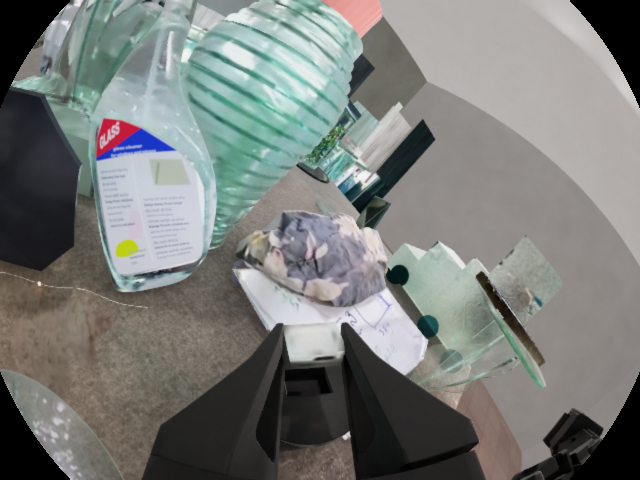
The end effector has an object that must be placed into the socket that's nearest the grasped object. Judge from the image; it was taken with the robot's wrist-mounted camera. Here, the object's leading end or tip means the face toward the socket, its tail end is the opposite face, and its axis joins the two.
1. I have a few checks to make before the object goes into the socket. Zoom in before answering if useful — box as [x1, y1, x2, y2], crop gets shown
[250, 300, 370, 420]
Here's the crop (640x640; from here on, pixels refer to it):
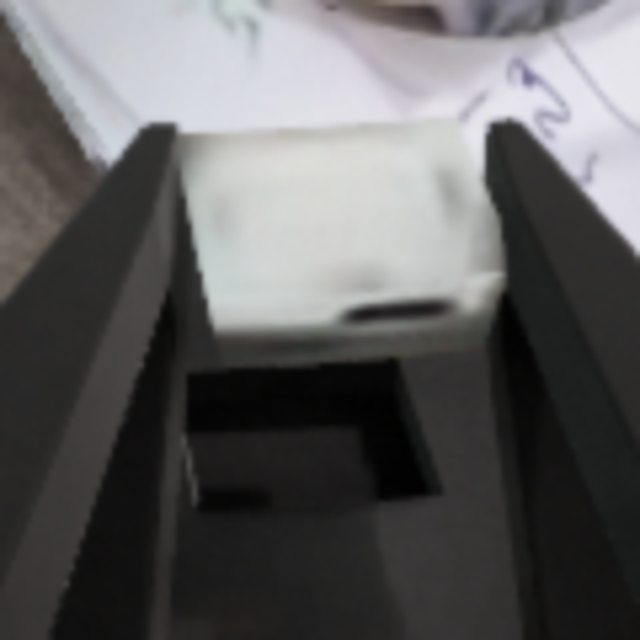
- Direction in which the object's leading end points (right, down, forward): [-0.03, 0.78, 0.63]

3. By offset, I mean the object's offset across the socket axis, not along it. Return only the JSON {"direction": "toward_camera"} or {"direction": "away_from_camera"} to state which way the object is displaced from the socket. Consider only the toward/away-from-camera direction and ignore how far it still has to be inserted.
{"direction": "away_from_camera"}

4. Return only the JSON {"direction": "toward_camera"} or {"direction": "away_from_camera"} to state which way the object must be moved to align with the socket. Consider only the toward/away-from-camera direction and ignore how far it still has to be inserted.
{"direction": "toward_camera"}

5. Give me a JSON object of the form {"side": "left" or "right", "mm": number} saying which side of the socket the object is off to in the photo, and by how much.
{"side": "right", "mm": 4.2}

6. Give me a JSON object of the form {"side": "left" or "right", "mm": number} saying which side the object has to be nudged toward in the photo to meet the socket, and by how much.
{"side": "left", "mm": 4.2}
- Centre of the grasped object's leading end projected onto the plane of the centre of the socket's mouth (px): (339, 390)
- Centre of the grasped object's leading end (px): (339, 286)
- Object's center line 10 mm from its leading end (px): (340, 240)
